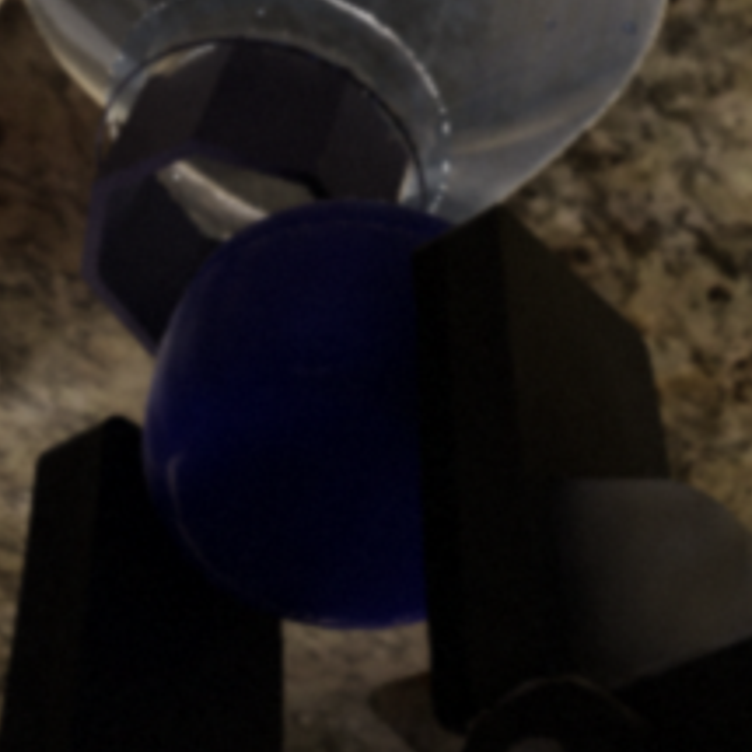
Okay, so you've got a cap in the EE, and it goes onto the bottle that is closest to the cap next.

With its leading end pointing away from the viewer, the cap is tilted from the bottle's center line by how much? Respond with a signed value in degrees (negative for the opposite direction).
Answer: 3

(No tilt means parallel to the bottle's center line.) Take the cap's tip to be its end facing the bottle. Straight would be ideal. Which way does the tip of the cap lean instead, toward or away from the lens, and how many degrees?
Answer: Away from the lens, 3°

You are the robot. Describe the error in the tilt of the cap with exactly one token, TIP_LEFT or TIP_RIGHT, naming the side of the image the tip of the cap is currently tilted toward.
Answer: TIP_LEFT

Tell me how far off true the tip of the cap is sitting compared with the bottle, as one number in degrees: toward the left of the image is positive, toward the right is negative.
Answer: 2°
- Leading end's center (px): (369, 345)
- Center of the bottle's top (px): (228, 270)
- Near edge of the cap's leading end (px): (421, 199)
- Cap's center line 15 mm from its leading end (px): (344, 467)
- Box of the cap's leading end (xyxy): [185, 189, 553, 481]
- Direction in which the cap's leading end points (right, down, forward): [0.04, -0.60, 0.80]
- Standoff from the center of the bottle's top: 4.6 mm
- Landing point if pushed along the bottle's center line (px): (378, 310)
